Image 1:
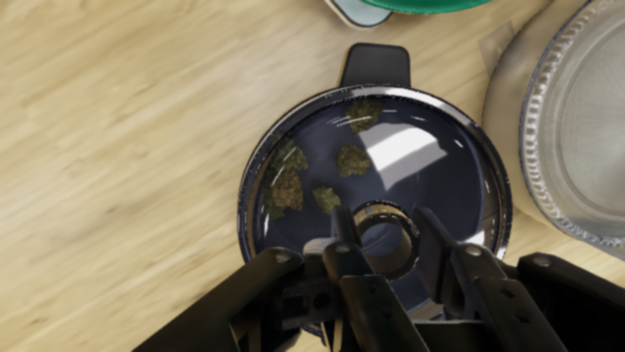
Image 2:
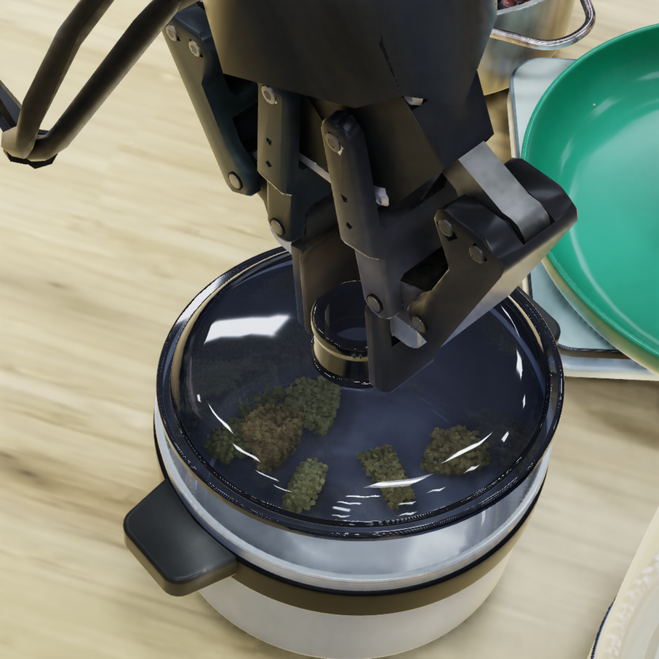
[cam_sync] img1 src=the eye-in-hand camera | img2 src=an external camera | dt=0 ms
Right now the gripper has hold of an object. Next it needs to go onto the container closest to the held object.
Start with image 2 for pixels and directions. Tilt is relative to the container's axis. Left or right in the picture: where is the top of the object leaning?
Left

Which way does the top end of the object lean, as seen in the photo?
Left

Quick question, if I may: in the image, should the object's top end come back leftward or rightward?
It should come back 5° rightward.

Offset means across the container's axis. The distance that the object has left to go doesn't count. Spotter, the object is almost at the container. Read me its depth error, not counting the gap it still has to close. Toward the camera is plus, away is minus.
-1 mm

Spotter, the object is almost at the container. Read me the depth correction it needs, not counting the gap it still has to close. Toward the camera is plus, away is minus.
+1 mm

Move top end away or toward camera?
toward

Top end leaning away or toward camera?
away
